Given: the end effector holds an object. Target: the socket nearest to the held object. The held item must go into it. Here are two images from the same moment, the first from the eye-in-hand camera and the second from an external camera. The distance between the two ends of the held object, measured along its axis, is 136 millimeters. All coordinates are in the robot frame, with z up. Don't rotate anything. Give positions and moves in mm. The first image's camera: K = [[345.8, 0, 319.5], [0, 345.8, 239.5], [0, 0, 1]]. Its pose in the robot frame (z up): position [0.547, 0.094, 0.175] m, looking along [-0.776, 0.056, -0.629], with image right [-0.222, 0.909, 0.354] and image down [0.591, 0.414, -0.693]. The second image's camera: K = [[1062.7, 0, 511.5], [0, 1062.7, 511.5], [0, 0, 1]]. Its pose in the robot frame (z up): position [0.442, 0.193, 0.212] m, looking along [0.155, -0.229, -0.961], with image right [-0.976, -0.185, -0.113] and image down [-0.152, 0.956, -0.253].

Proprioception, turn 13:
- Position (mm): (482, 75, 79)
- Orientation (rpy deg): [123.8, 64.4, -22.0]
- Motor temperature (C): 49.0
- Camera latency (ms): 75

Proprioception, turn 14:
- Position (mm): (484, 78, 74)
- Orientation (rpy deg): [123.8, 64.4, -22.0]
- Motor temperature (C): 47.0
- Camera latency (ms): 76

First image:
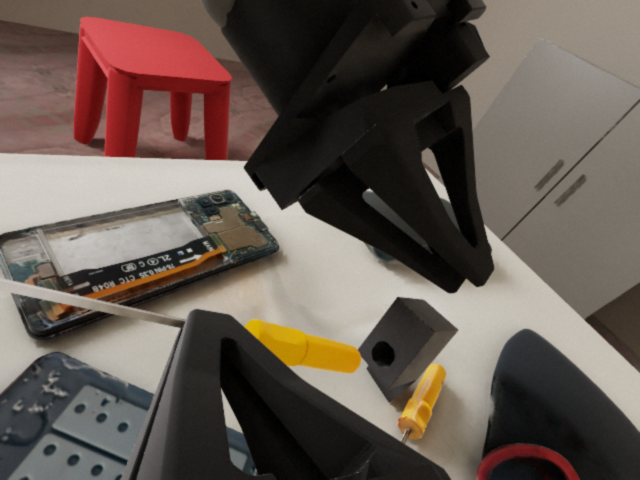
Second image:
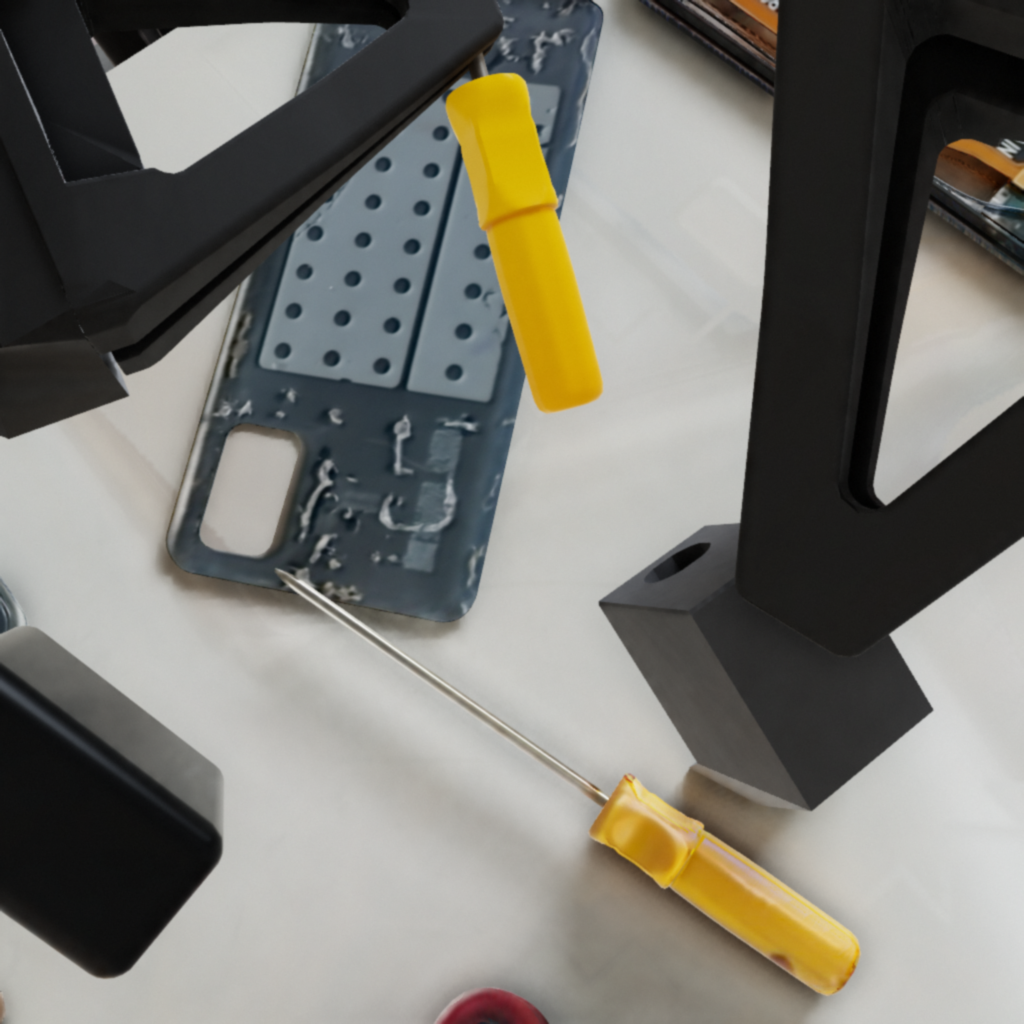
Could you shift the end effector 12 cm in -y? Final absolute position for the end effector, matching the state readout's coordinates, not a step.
(484, -42, 74)
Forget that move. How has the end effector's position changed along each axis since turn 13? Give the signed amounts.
(2, 3, -5)
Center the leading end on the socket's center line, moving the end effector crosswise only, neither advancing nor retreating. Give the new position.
(483, 76, 72)
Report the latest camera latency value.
76 ms
